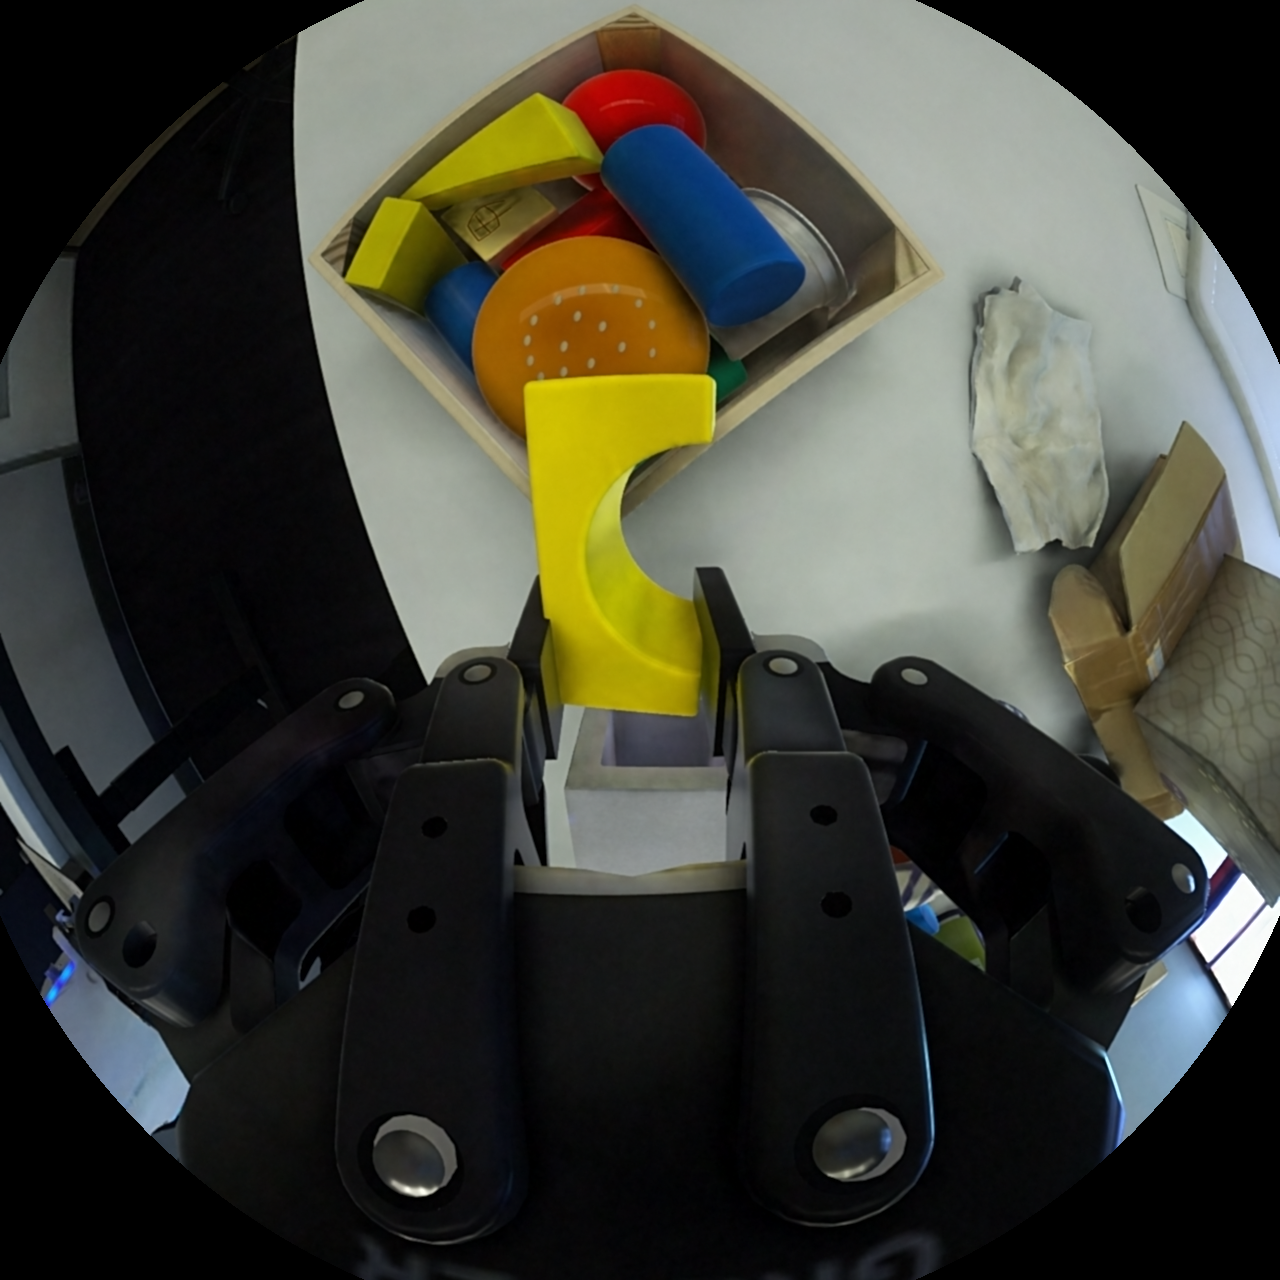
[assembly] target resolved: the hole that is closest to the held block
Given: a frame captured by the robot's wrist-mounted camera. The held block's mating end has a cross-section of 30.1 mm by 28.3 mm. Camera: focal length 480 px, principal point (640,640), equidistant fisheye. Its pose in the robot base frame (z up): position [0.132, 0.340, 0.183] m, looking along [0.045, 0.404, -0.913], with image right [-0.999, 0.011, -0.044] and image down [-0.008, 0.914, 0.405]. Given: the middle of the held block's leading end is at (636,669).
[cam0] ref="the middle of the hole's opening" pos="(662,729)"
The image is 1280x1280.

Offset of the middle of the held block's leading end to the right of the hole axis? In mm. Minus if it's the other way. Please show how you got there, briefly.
Leading end at (636,669), hole at (662,729)
Gap along the axis ≈ 27.5 mm
Pushed straight in, it lands at (639,768)
Its miss has a component of 23.5 px left
Scale that way ≈ 3.85 px/mm
Offset = 23.5 / 3.85 = 6.1 mm
=> -6.1

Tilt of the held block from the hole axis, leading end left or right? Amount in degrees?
0°

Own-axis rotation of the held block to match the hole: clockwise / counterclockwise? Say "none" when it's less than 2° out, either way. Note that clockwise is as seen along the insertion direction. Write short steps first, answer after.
Across its leading end, its midline runs from (574,664) to (702,674)
Matched to the hole, that would run from (572,669) to (702,669)
So it's rolled about 7° clockwise
=> counterclockwise

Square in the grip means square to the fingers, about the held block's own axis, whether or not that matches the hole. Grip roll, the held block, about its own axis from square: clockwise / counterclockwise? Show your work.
Across its leading end, its midline runs from (574,664) to (702,674)
Square in the fingers, that would run from (572,671) to (701,667)
So it's rolled about 11° clockwise
=> clockwise

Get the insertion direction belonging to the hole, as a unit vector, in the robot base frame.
[-0.01, 1.00, 0.00]

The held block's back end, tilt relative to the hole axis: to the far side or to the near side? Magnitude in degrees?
6° to the near side

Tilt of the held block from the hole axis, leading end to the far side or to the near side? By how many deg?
6° to the far side

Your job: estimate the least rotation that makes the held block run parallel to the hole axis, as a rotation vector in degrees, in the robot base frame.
[6, 0, 0]

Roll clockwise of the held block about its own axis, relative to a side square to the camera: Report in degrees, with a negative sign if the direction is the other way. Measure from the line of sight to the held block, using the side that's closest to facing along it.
11

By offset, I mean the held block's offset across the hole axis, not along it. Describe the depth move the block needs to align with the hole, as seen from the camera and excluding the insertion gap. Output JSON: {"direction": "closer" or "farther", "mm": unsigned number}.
{"direction": "farther", "mm": 16.9}

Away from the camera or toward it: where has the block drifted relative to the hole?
Toward it
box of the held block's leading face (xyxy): [553, 631, 705, 719]
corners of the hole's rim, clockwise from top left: (611,699), (713,699), (725,766), (600,766)
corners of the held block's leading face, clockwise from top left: (590,631), (705,639), (697,719), (553,705)
